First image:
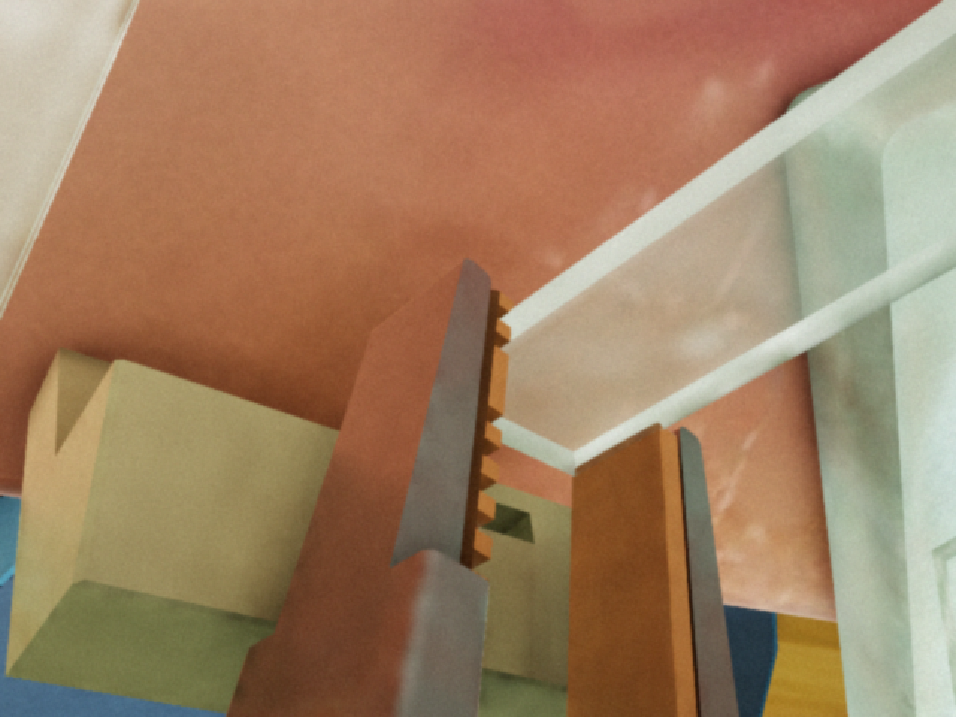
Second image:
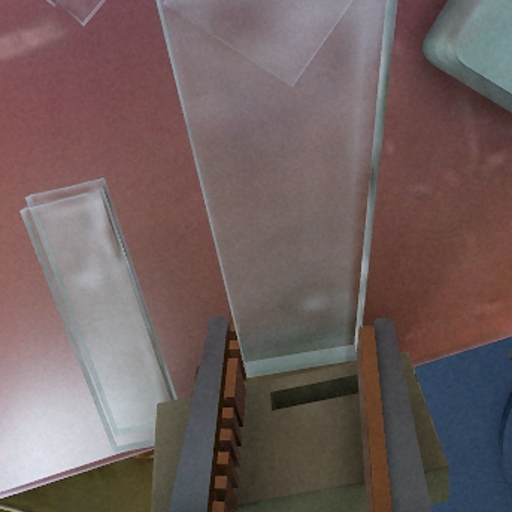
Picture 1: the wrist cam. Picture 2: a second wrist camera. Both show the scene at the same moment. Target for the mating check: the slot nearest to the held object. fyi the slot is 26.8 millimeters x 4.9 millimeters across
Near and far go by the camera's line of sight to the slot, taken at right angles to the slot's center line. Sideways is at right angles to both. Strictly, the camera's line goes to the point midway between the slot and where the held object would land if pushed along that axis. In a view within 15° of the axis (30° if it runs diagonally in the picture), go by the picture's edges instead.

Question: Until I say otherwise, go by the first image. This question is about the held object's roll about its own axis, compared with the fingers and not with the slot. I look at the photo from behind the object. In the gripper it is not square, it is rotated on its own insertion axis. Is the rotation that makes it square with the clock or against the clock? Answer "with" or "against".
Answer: with

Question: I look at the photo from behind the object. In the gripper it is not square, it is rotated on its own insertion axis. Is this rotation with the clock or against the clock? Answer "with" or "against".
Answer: against

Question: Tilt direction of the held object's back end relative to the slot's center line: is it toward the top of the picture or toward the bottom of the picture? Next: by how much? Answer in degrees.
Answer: 9° down

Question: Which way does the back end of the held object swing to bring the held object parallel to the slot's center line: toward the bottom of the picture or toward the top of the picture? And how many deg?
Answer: 9° up

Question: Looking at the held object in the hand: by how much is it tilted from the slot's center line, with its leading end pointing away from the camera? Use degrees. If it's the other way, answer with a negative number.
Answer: -1

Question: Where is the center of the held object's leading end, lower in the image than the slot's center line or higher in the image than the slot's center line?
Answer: Higher

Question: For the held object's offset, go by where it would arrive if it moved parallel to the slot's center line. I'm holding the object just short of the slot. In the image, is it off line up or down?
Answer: up

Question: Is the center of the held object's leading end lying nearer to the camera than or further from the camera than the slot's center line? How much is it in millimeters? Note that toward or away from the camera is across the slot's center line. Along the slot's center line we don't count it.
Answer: 1.7 mm nearer

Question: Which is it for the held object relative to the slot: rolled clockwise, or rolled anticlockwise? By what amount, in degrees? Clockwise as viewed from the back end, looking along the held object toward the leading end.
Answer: 1° anticlockwise
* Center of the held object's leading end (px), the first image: [501, 429]
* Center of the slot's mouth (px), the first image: [449, 502]
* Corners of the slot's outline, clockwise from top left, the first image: [357, 458], [529, 513], [534, 543], [358, 490]
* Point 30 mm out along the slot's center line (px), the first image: [598, 362]
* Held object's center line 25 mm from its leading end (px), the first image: [667, 324]
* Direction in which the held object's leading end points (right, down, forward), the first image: [-0.68, 0.48, 0.56]
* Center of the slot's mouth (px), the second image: [323, 390]
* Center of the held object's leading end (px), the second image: [301, 360]
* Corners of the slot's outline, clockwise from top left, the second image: [269, 392], [374, 370], [379, 388], [271, 410]
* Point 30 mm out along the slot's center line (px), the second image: [301, 321]
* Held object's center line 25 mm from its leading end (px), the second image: [296, 302]
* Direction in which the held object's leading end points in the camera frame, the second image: [0.10, 0.68, 0.73]
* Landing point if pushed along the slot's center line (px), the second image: [312, 392]
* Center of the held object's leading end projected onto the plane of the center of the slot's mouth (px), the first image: [431, 496]
